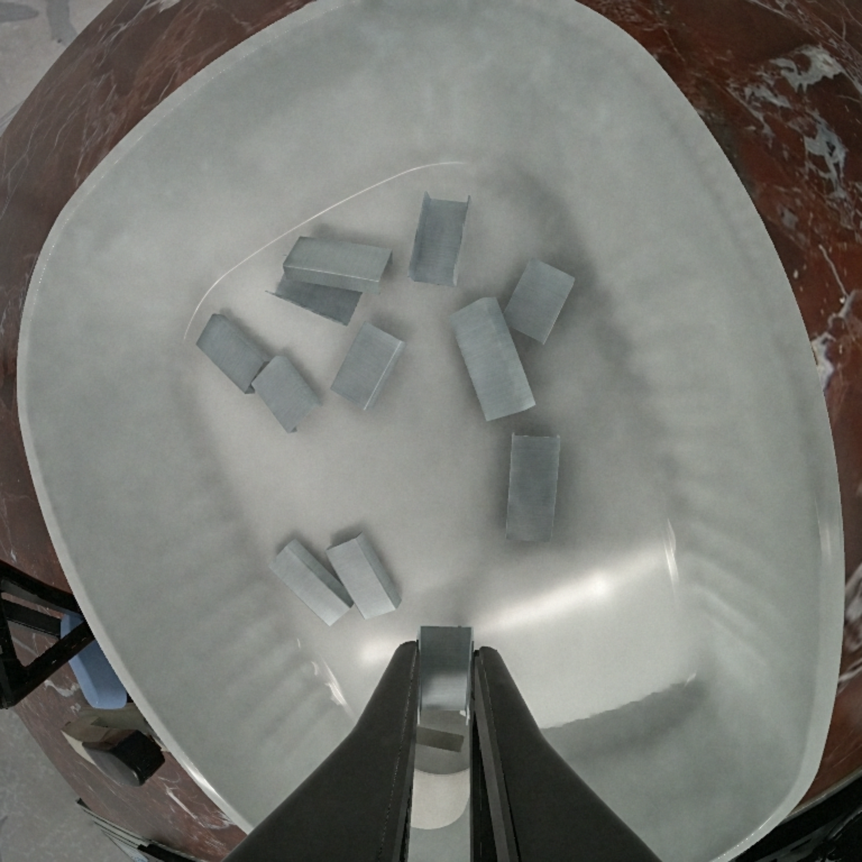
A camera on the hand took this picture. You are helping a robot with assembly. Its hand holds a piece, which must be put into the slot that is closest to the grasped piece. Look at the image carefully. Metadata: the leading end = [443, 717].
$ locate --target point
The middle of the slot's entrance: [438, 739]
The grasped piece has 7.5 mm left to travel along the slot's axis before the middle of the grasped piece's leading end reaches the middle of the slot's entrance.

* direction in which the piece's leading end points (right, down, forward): [-0.01, 0.99, 0.15]
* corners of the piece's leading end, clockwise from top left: [419, 708], [467, 709], [467, 725], [417, 724]

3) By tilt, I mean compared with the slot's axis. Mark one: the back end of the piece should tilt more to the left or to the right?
right

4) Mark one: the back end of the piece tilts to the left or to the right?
left

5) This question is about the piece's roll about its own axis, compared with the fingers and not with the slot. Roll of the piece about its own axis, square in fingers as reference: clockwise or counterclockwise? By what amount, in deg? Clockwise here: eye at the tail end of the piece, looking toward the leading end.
1 deg clockwise
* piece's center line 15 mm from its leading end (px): [444, 677]

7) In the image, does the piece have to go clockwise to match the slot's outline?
Yes.
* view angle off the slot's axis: 41 deg

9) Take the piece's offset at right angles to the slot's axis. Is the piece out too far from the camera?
Yes

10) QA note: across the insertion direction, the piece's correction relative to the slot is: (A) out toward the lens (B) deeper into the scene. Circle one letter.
A
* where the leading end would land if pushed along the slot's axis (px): [439, 734]
